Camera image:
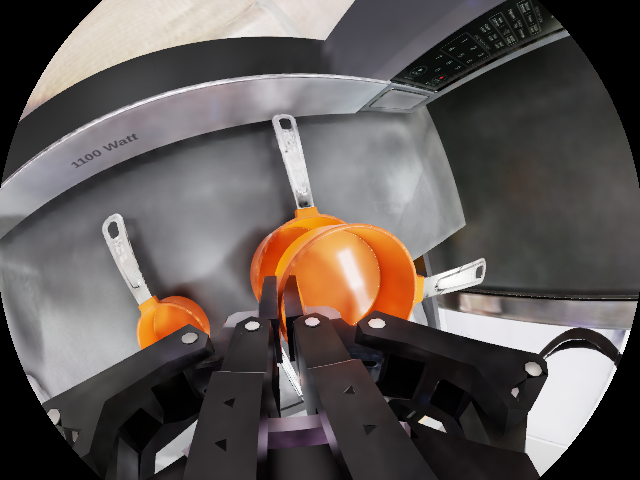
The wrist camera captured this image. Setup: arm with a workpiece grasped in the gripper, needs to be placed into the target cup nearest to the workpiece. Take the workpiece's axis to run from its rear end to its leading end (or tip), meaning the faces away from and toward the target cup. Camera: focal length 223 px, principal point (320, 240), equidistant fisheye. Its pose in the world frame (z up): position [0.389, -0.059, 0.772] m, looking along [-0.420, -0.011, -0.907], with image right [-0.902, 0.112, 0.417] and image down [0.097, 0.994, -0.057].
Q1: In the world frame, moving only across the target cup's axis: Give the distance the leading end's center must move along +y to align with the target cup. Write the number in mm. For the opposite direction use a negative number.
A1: -1.1
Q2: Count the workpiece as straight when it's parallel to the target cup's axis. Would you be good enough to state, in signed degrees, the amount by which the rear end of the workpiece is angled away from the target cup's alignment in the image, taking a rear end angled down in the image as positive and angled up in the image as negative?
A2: +10.3°
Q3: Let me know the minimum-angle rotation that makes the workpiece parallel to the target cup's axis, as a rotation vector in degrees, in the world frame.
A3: [7, -9, 0]
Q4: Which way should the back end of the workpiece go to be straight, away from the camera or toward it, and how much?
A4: Away from the camera, 5.5 degrees.
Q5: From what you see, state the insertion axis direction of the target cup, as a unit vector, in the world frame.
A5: [0.00, 0.00, -1.00]
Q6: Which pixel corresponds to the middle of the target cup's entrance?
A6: (321, 279)
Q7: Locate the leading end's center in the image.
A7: (332, 283)
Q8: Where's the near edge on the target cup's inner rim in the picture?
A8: (261, 262)
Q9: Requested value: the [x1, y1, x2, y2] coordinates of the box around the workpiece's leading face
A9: [274, 225, 382, 335]
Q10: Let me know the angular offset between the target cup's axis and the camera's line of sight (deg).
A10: 25.8
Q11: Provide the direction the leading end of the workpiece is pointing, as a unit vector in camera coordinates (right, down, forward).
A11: [-0.28, -0.09, 0.96]
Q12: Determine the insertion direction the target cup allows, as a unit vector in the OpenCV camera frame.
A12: [-0.42, 0.06, 0.91]
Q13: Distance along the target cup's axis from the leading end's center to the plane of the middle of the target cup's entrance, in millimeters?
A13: 17.0 mm
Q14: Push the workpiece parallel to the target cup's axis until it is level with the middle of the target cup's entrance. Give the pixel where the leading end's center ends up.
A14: (320, 280)
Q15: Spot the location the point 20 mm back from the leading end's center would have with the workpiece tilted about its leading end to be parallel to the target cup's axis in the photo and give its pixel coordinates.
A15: (350, 288)
